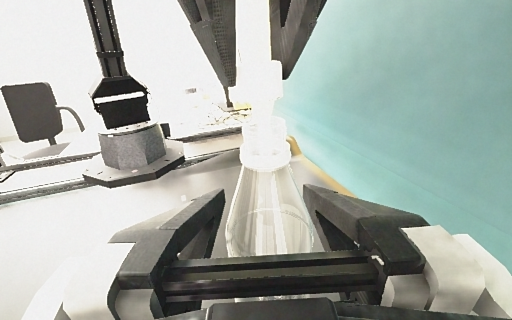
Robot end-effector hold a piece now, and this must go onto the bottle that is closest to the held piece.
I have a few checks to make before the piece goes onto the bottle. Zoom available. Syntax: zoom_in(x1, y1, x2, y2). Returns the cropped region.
zoom_in(210, 60, 320, 170)
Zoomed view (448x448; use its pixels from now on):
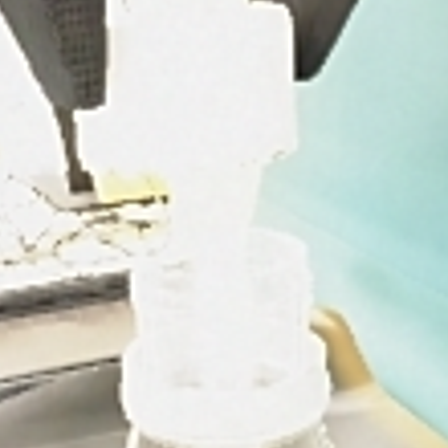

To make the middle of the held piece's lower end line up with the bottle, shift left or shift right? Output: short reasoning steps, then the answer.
Bottom at x=188, y=153, bottle at x=219, y=251
Gap along the axis ≈ 13.6 mm
Pushed straight on, it lands at x=193, y=247
Its miss has a component of 25.7 px left
Scale that way ≈ 6.87 px/mm
Offset = 25.7 / 6.87 = 3.7 mm
Final answer: right

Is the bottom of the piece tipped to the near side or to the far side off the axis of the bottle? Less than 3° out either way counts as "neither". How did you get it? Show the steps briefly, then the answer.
If it were straight, the piece would be seen about 79° from end-on
It's seen about 80° from end-on
Its back end leans 80 - 79 = 1° to the far side, so its bottom points to the near side
Final answer: neither
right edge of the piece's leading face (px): x=297, y=144
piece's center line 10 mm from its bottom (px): x=182, y=78
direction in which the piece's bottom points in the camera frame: [0.08, 0.90, 0.43]
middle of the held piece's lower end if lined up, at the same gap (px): x=215, y=155
